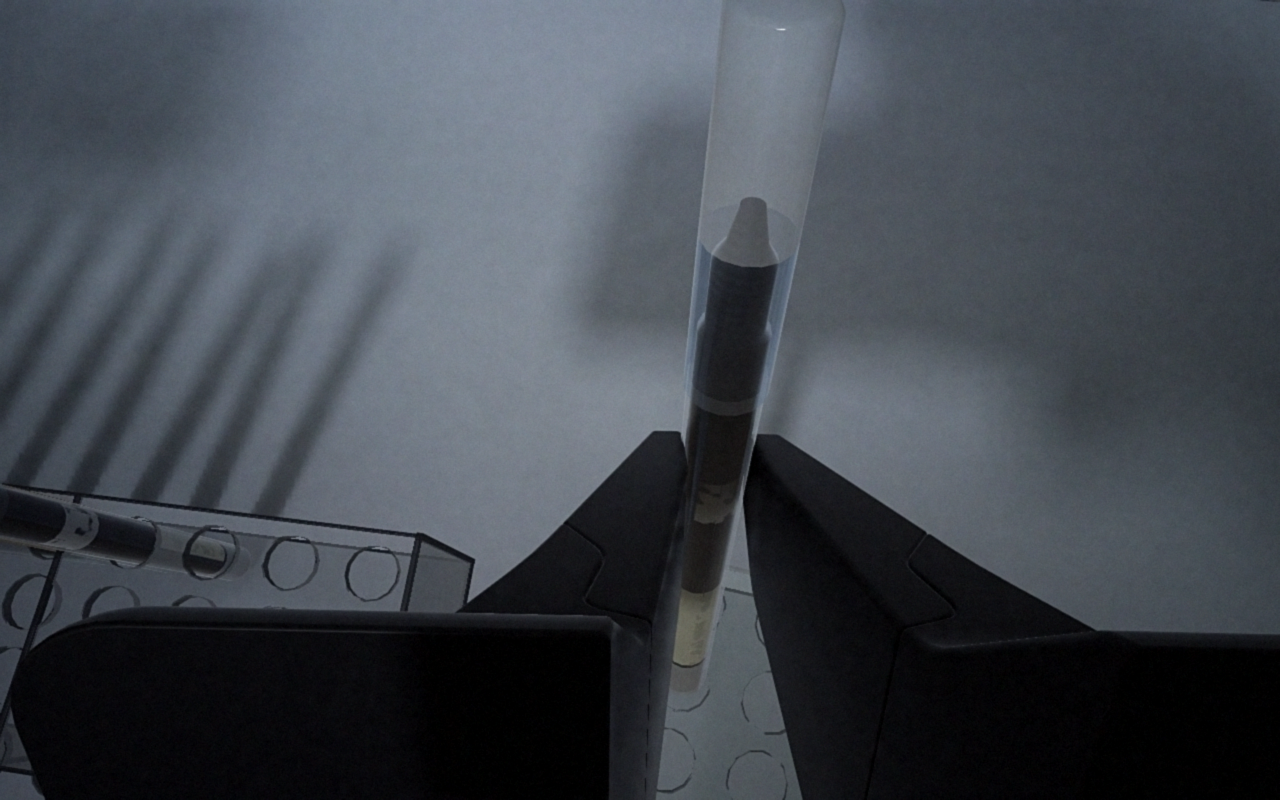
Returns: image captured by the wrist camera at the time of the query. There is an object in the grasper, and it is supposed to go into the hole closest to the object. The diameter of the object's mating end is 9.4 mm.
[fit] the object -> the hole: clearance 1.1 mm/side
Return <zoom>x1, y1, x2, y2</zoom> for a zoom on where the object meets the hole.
<zoom>550, 590, 750, 790</zoom>
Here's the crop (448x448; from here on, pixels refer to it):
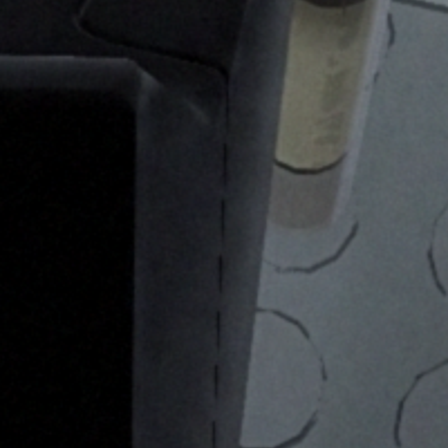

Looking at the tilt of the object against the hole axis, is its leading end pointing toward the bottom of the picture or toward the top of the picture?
Down

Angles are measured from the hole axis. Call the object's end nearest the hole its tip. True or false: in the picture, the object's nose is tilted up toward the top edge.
False

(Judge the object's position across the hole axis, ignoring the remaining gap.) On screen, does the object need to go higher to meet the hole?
No

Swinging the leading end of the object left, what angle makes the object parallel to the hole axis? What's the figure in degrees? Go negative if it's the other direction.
-5

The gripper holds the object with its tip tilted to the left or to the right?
The tip is tilted to the left.

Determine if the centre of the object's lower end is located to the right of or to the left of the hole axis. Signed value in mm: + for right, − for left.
0
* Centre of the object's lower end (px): [296, 183]
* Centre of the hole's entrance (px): [293, 202]
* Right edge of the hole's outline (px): [357, 202]
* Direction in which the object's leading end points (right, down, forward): [-0.02, 0.66, 0.75]

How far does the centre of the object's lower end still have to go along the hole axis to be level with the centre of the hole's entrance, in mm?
Unclear when looking along the axis: about 0 to 16 mm. A side view would settle it.
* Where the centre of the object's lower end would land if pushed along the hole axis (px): [298, 182]
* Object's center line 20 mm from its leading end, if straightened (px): [291, 185]
